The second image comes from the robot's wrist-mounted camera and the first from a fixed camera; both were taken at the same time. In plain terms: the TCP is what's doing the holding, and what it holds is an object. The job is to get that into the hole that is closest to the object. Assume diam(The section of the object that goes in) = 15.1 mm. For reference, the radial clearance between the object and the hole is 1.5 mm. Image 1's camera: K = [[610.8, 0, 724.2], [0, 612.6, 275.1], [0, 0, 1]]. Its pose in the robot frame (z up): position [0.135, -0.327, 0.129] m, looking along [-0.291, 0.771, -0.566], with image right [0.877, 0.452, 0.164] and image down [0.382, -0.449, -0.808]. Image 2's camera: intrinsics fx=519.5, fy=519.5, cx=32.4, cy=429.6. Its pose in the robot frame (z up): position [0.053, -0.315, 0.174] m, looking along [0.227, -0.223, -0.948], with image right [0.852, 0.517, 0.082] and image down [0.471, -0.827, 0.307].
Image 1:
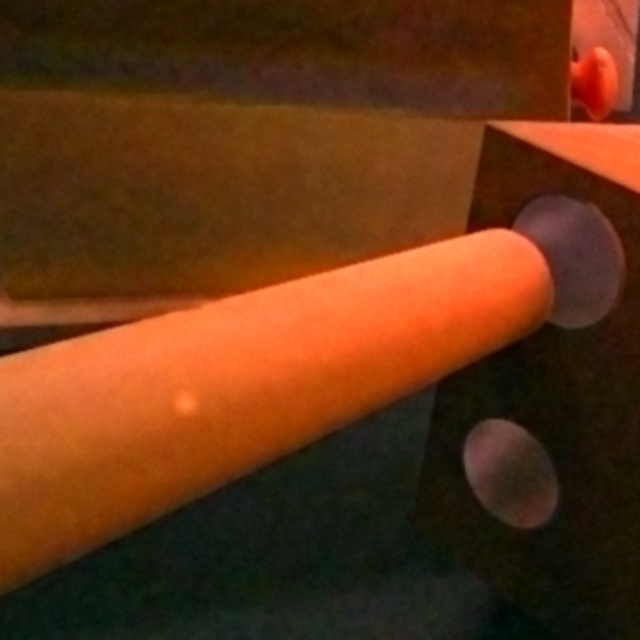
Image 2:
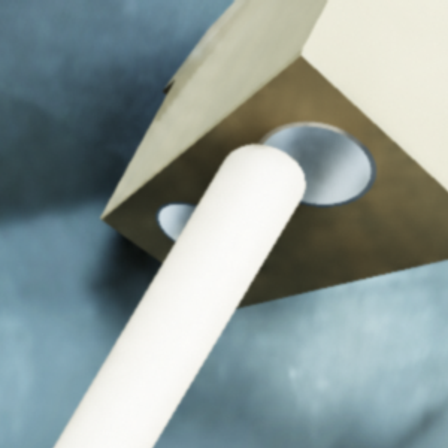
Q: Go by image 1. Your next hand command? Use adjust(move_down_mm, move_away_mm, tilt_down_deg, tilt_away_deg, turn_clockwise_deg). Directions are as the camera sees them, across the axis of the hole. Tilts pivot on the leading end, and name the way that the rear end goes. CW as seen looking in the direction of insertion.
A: adjust(-0.3, -6.6, -3, -3, 0)
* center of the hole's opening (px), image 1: (561, 263)
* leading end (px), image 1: (518, 278)
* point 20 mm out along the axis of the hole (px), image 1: (440, 299)
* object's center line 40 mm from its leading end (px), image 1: (155, 419)
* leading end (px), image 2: (268, 168)
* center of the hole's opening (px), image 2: (311, 168)
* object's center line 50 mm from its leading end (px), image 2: (124, 418)
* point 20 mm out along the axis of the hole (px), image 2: (258, 270)
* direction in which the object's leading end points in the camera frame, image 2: [0.50, -0.87, -0.02]
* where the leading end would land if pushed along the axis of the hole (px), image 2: (272, 160)
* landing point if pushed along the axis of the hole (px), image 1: (525, 276)

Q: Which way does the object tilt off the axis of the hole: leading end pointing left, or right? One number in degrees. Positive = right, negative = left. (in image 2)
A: 2

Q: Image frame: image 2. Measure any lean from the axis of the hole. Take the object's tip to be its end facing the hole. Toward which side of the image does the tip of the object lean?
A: Right
